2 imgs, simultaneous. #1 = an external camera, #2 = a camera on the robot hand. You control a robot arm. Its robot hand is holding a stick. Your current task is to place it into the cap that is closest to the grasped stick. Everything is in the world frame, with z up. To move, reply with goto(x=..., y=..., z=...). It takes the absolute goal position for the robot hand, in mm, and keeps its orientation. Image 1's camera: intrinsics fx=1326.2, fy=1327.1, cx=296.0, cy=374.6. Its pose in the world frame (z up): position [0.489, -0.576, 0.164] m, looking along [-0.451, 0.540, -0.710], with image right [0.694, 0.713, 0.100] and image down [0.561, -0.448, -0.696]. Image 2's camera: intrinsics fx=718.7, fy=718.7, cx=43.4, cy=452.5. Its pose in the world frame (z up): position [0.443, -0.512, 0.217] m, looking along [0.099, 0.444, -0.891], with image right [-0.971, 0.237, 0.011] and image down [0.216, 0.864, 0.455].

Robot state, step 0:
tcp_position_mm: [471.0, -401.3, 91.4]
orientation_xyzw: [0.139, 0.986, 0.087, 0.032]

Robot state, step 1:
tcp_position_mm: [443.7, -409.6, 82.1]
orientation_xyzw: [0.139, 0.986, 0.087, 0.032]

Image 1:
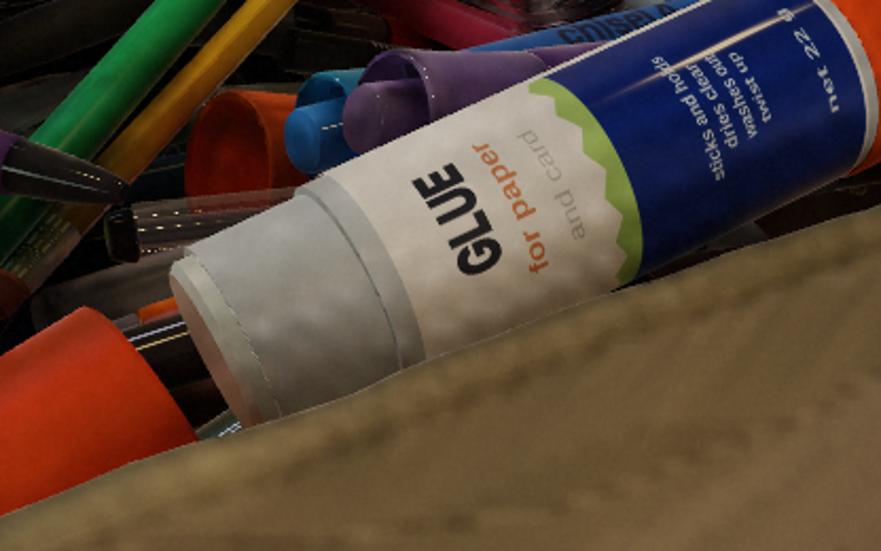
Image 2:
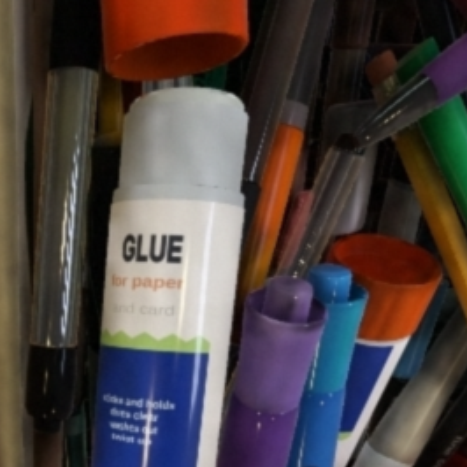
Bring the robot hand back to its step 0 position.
goto(x=471.0, y=-401.3, z=91.4)
